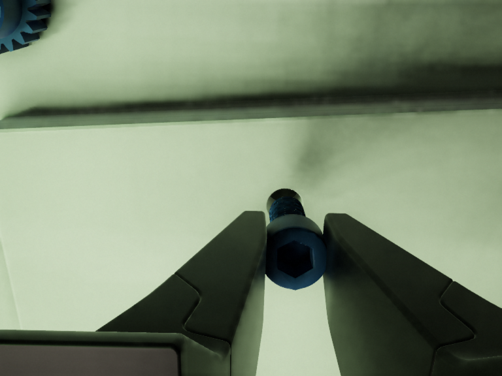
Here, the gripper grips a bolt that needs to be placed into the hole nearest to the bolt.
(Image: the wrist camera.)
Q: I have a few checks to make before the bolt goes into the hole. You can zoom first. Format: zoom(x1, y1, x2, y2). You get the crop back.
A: zoom(210, 140, 400, 330)
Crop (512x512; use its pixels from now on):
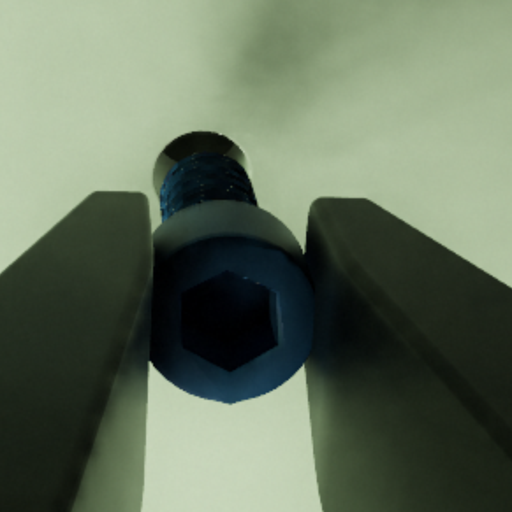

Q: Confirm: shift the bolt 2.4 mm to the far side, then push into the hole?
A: No. Tilt the bolt's rear end 4.8° to the far side, pivoting on its leading end. Then make that move, and slide it straight in.
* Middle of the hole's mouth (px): [202, 176]
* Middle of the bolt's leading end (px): [206, 194]
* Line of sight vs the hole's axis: 22.5°
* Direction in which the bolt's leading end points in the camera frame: [0.01, -0.27, 0.96]
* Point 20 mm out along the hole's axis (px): [213, 269]
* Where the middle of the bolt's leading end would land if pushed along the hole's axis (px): [201, 152]
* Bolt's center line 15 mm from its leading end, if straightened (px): [215, 269]
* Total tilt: 4.9°
